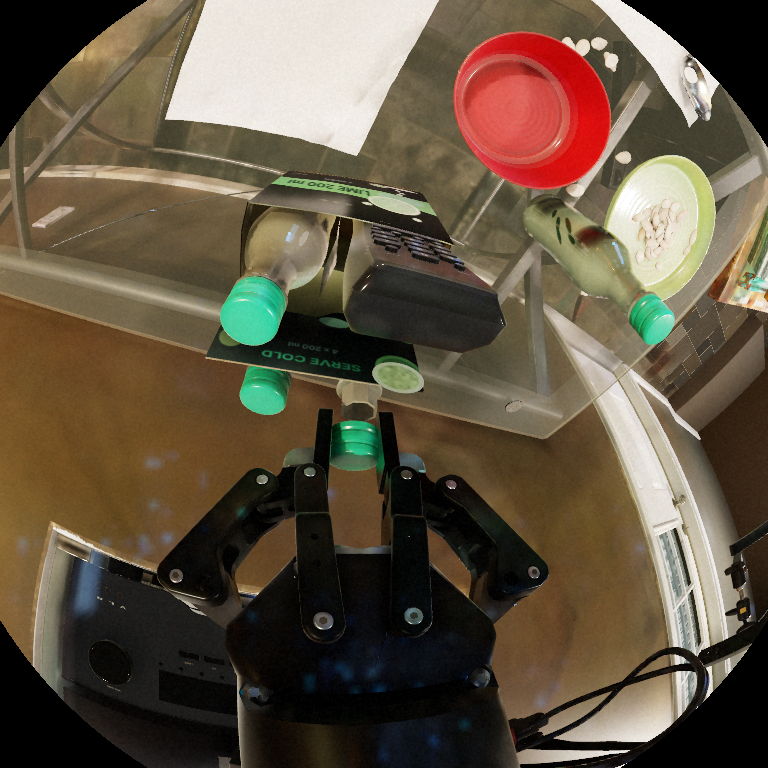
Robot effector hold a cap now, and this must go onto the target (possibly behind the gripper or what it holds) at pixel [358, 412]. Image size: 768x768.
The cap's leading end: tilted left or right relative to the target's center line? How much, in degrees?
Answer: 0°
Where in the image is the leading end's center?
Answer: [354, 432]
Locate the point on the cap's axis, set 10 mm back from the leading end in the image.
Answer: [353, 450]
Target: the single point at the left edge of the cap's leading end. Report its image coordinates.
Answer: [328, 432]
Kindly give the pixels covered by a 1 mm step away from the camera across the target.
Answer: 1.1
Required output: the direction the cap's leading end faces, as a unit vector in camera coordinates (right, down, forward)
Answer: [-0.04, -0.80, 0.59]
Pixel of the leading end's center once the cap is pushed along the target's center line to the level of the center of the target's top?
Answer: [354, 410]
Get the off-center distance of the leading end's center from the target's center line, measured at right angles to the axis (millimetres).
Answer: 2.6
